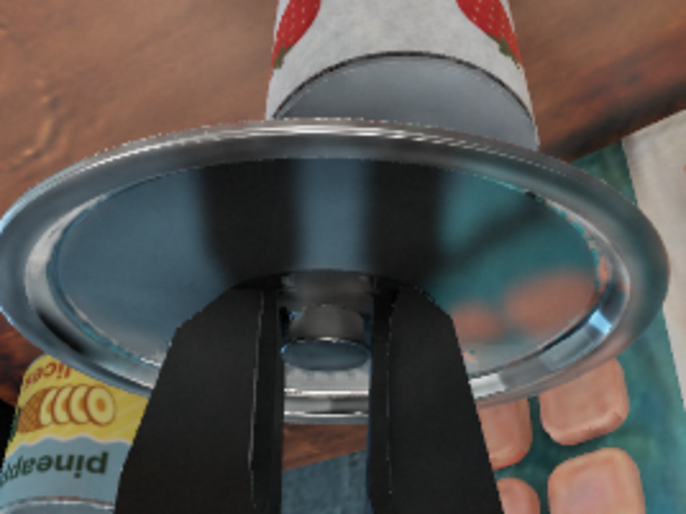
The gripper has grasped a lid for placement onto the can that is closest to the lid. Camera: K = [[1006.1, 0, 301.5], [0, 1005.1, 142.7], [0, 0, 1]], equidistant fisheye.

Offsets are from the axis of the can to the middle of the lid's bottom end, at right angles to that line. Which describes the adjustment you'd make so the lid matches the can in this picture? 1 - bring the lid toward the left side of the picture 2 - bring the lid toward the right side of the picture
2
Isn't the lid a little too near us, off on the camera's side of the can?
No
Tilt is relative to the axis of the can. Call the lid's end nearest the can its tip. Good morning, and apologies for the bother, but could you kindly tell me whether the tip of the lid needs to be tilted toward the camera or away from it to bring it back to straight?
Away
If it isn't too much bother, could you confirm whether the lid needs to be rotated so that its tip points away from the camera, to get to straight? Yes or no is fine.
Yes
